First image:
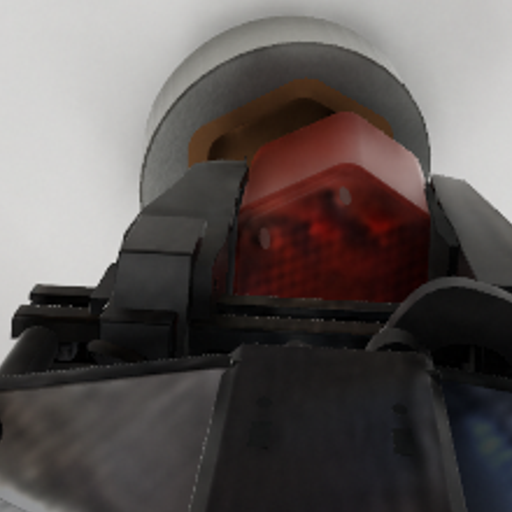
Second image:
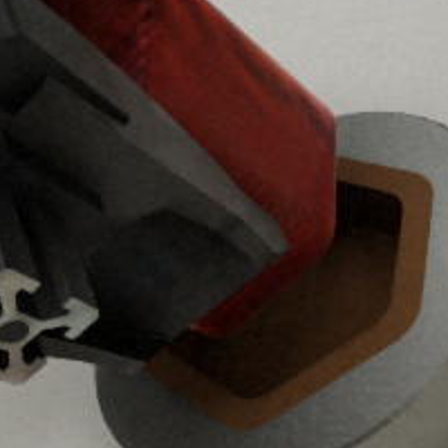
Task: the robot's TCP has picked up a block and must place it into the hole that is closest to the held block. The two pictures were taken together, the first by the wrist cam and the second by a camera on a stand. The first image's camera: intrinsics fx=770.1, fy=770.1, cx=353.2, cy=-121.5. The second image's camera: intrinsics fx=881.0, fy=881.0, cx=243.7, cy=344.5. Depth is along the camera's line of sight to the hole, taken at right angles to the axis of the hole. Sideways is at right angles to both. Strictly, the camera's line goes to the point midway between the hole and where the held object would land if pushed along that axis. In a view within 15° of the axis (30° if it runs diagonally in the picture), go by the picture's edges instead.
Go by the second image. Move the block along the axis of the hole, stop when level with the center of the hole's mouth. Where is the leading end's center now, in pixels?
[261, 244]
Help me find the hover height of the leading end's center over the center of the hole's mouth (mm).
8.9 mm
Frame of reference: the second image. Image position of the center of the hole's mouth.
[276, 276]
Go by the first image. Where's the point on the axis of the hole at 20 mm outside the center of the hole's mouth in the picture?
[304, 232]
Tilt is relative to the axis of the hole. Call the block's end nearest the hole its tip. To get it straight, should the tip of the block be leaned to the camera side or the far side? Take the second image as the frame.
Lean it 11° to the camera side.
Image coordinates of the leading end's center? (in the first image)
[334, 199]
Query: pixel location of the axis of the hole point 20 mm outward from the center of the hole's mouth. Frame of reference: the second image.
[211, 193]
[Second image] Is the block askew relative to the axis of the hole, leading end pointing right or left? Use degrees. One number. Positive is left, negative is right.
-14
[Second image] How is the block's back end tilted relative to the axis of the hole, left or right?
left
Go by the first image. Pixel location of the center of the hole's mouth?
[291, 181]
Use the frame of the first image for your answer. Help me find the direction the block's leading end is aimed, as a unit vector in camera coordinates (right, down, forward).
[-0.02, 0.04, 1.00]
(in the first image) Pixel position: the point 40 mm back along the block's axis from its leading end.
[333, 280]
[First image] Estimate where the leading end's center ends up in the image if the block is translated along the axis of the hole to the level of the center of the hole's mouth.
[327, 178]
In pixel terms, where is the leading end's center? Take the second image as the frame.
[234, 209]
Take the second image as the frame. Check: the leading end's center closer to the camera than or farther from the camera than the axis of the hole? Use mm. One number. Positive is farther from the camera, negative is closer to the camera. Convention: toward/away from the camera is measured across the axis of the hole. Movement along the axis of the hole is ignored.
9.0
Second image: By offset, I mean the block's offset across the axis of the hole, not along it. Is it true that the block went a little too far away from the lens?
Yes
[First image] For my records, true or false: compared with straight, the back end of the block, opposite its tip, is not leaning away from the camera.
True
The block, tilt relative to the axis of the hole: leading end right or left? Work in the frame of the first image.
right
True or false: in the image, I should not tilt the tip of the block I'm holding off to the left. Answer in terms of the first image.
False
